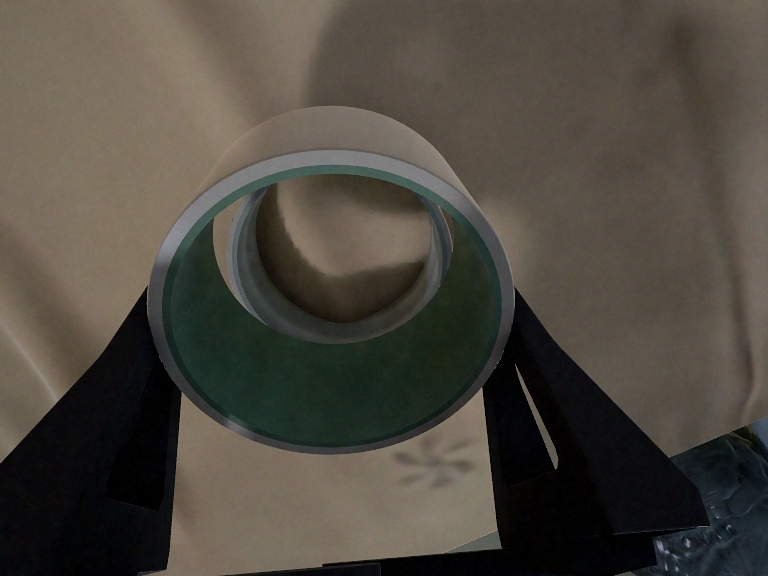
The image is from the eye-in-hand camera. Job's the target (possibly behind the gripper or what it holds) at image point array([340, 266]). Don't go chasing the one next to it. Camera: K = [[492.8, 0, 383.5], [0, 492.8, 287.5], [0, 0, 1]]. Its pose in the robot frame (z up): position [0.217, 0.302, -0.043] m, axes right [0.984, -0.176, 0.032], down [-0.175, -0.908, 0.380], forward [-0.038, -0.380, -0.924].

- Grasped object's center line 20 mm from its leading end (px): (336, 277)
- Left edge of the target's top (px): (224, 246)
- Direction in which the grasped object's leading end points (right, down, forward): [-0.09, -0.50, 0.86]
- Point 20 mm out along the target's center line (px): (337, 286)
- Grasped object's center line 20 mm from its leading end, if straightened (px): (332, 269)
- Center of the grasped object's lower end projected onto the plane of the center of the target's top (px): (339, 228)
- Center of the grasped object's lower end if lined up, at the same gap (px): (337, 289)
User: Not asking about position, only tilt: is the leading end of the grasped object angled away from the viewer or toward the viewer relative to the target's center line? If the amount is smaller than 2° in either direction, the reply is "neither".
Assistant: Toward
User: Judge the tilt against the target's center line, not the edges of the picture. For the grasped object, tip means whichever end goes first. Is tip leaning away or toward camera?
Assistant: toward
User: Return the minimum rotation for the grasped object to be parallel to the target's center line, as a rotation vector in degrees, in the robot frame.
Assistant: [-8, -2, 0]
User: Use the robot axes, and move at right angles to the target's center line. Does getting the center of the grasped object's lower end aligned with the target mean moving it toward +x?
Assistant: No
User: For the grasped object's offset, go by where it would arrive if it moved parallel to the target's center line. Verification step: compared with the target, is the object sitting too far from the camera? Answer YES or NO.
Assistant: NO
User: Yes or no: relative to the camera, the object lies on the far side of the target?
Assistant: No
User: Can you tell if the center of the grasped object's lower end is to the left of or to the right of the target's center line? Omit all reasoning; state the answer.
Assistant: Left
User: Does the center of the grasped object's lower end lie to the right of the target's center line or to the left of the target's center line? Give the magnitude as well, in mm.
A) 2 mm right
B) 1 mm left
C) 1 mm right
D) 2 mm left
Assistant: D
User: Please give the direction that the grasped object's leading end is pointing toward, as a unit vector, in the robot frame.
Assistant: [-0.03, 0.14, -0.99]
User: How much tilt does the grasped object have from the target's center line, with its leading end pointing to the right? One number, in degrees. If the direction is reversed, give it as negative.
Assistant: -5
